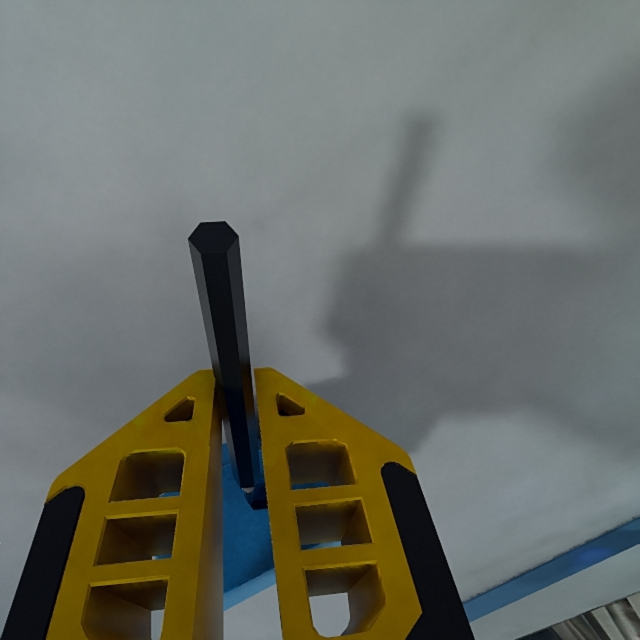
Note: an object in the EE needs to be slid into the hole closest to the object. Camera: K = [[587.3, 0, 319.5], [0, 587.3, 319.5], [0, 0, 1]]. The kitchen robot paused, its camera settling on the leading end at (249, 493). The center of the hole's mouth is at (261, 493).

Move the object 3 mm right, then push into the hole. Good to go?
No. Tilt the object's tail end 2° right and 7° down in the image, pivoting on its leading end. Then make that move, and push it straight in.
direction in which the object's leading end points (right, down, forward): [-0.05, 0.60, 0.80]
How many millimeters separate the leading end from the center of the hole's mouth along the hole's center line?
Hard to tell when looking along the axis: about 0 to 13 mm. A look from the side would settle it.
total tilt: 7°
